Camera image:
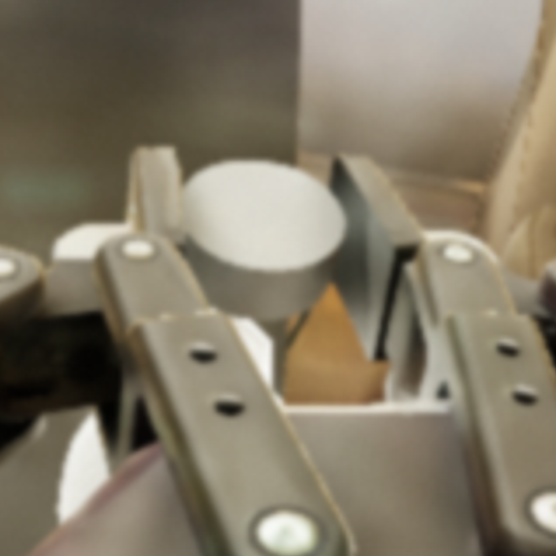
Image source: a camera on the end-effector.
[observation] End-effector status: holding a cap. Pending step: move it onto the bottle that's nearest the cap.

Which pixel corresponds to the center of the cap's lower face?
[252, 261]
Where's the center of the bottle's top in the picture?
[212, 352]
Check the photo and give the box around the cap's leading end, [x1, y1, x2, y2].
[172, 210, 331, 320]
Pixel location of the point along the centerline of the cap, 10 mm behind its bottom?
[260, 220]
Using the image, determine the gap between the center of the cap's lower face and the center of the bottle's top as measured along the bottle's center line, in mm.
20.3 mm
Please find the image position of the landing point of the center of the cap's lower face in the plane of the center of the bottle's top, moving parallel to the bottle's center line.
[238, 331]
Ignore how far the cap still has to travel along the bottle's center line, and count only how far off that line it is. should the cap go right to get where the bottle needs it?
no
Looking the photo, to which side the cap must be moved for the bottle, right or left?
Left
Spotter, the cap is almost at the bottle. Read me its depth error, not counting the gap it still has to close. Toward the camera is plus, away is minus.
-6.4 mm
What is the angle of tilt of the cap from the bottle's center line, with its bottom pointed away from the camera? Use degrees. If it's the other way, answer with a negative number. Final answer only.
-3
